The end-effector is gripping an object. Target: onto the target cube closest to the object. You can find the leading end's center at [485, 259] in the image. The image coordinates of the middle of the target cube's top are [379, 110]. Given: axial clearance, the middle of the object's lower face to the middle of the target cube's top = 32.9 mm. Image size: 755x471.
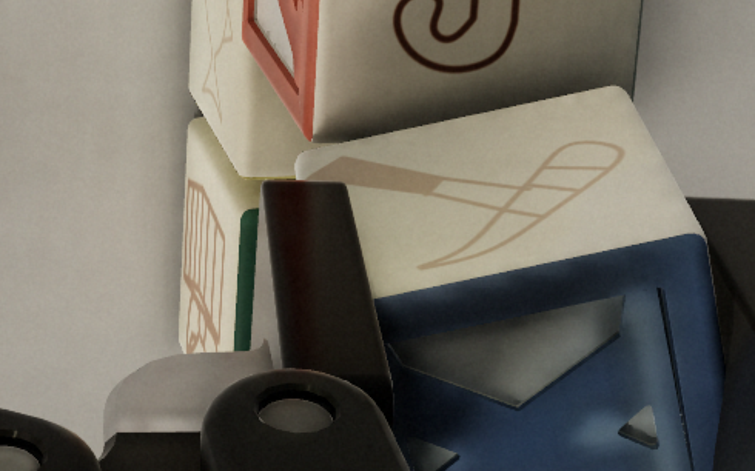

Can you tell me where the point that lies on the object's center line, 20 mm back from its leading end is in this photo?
[522, 371]
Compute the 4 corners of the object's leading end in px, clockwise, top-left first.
[290, 148], [624, 77], [670, 364], [354, 429]
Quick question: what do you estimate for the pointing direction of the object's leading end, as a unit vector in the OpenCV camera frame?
[-0.04, -0.35, 0.94]
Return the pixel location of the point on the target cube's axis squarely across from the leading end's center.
[478, 232]
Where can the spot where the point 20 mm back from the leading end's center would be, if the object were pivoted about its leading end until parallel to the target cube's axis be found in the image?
[564, 357]
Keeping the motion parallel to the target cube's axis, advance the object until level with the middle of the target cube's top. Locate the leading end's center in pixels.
[386, 134]
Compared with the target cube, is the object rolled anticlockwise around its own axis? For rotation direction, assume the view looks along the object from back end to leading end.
Yes
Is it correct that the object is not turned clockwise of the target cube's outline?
Yes
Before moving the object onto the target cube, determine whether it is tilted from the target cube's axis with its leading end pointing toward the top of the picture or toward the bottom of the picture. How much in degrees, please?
3° up
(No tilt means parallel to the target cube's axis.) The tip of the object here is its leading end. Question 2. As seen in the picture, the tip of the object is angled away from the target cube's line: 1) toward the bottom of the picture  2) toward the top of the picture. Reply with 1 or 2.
2
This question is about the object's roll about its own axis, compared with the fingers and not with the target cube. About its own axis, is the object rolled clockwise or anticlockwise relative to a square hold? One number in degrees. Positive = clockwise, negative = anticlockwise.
-15
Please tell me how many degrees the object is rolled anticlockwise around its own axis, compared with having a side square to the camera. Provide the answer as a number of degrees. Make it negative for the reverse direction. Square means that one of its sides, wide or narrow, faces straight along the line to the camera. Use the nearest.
-6
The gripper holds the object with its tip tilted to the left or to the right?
The tip is tilted to the right.
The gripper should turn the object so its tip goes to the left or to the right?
So the tip goes to the left.
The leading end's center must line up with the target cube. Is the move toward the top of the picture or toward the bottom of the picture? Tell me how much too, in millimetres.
2.7 mm up
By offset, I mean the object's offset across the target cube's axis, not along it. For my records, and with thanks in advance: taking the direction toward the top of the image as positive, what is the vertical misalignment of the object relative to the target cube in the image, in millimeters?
-2.7 mm
